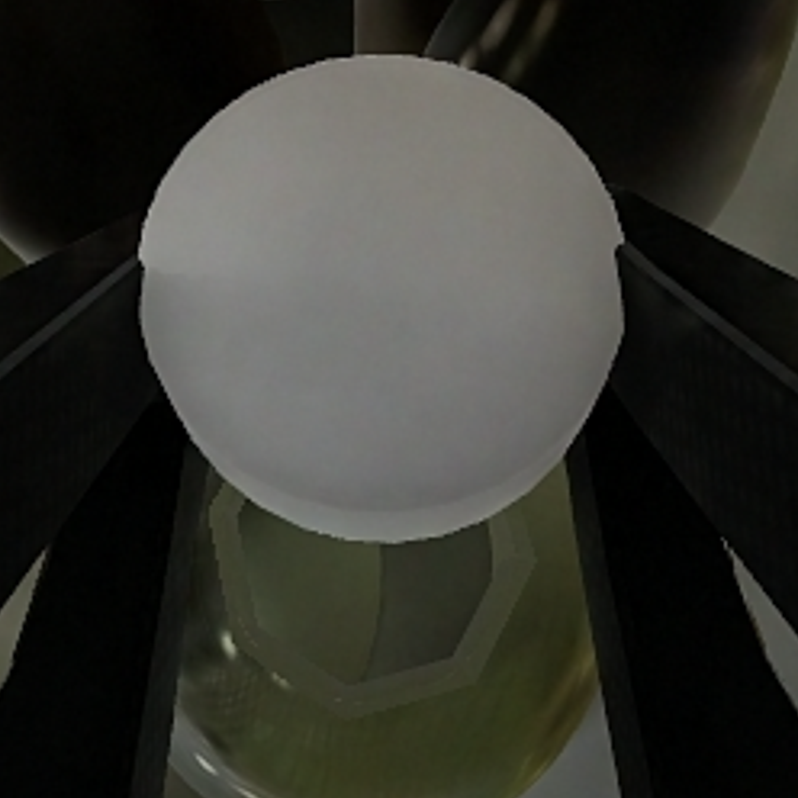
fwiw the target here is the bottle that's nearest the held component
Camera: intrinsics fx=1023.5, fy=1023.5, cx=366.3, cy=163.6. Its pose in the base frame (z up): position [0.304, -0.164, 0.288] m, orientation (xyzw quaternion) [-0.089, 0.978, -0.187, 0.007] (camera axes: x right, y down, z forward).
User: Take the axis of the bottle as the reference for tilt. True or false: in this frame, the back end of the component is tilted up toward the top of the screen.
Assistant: True
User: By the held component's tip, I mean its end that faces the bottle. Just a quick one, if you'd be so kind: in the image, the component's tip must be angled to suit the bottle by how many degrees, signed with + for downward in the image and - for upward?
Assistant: -10°
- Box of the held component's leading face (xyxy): [167, 137, 600, 544]
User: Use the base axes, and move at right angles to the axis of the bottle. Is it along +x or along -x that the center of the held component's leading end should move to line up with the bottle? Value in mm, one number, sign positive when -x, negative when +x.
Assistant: 2.0
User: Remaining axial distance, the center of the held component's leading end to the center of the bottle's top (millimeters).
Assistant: Can't tell exactly when looking along the axis: about 11 to 22 mm. A side view would help.
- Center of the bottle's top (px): (371, 535)
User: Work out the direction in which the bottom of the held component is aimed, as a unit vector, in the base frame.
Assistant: [-0.07, 0.16, -0.98]
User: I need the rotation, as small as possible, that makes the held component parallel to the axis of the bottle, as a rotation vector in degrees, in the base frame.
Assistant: [-9, -4, 0]
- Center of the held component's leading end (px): (382, 318)
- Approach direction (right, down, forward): [-0.02, 0.37, 0.93]
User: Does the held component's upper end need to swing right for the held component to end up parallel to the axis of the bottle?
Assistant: Yes
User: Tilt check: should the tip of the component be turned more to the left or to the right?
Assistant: left
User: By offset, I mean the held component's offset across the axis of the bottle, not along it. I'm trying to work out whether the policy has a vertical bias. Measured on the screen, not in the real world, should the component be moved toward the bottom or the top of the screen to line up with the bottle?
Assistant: Bottom
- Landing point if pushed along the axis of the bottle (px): (377, 353)
